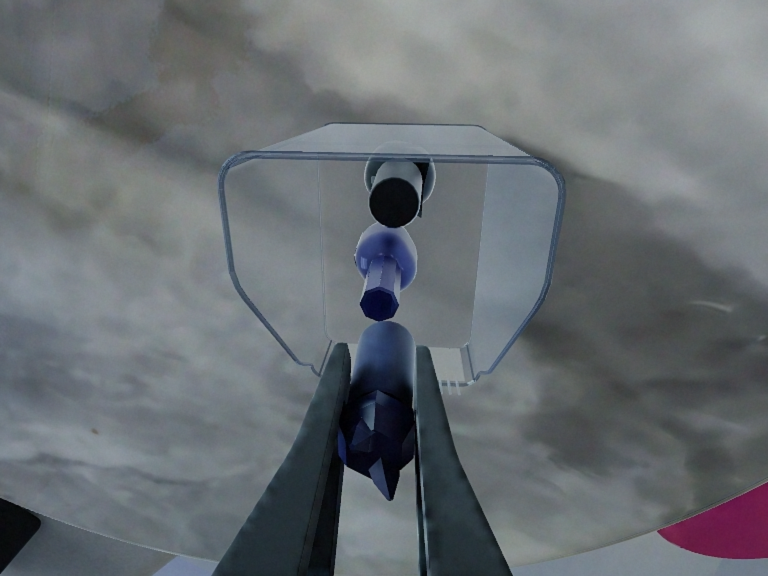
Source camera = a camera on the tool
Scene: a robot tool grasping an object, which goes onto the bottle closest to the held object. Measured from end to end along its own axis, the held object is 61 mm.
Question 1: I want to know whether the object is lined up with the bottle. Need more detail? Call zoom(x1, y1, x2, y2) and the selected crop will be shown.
zoom(320, 280, 520, 480)
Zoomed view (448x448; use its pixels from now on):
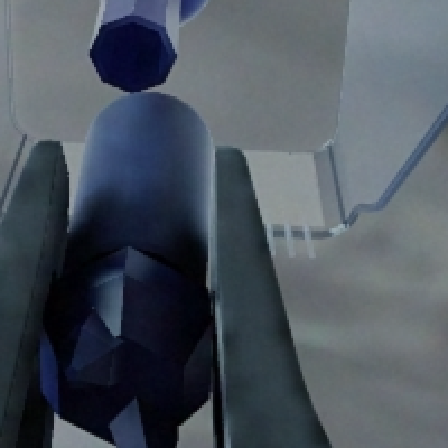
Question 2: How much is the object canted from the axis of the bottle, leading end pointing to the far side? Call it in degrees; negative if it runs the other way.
1
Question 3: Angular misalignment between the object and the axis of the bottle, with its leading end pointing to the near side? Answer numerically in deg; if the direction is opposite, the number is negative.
-1
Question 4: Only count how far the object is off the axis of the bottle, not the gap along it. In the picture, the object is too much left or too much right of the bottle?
Too much right
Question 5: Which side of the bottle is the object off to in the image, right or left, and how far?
Right, 5.2 mm
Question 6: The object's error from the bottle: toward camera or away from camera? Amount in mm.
Away from camera, 4.6 mm.
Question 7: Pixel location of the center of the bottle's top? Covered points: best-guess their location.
[132, 55]
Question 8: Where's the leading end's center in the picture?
[149, 148]
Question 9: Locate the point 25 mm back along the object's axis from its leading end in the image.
[138, 237]
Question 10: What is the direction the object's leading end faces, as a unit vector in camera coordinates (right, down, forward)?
[0.06, -0.37, 0.93]
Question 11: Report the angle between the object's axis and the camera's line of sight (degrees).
29
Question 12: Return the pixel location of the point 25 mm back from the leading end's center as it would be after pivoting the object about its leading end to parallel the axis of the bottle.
[137, 241]
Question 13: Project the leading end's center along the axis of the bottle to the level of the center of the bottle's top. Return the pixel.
[157, 81]
